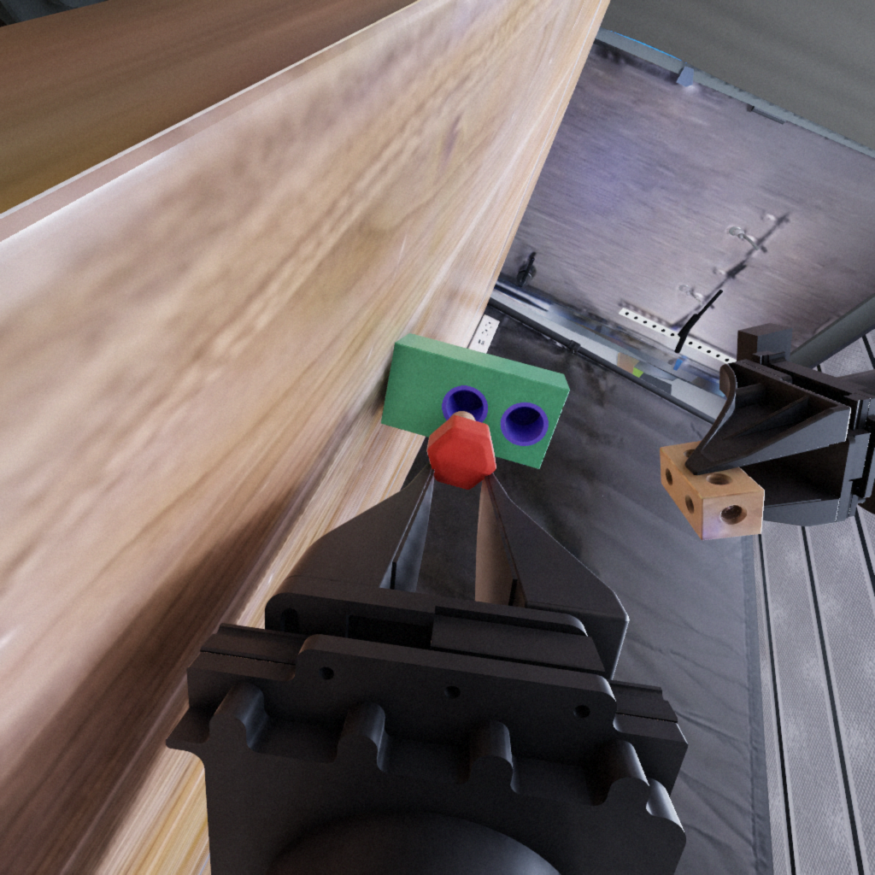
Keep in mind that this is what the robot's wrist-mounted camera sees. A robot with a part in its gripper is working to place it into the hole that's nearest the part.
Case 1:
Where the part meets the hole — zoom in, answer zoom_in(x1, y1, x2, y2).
zoom_in(410, 370, 530, 490)
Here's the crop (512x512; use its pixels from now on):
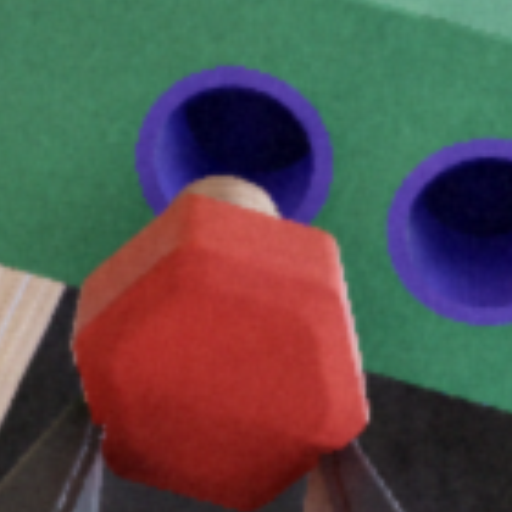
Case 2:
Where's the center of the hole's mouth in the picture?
[233, 162]
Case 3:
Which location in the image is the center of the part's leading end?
[221, 228]
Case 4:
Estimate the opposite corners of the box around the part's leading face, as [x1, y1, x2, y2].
[161, 172, 281, 282]
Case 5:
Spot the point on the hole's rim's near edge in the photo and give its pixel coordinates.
[260, 90]
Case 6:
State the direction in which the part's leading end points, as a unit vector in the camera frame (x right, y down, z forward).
[0.06, -0.42, 0.90]
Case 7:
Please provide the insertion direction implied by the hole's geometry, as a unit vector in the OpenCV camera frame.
[0.19, -0.39, 0.90]
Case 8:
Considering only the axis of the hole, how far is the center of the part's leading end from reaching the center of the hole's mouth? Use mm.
7.2 mm
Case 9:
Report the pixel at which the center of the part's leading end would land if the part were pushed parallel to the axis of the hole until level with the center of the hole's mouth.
[230, 203]
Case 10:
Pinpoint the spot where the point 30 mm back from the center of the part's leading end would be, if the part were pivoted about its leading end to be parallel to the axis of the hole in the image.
[175, 353]
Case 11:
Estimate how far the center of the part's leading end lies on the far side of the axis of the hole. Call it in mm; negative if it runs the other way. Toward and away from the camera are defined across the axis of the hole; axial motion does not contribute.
4.4
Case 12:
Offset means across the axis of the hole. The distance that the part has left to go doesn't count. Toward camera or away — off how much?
4.4 mm away from the camera.
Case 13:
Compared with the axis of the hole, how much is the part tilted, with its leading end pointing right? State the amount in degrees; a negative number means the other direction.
-7.6
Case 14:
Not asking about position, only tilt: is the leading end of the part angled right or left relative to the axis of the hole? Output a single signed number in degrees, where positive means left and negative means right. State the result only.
7.6
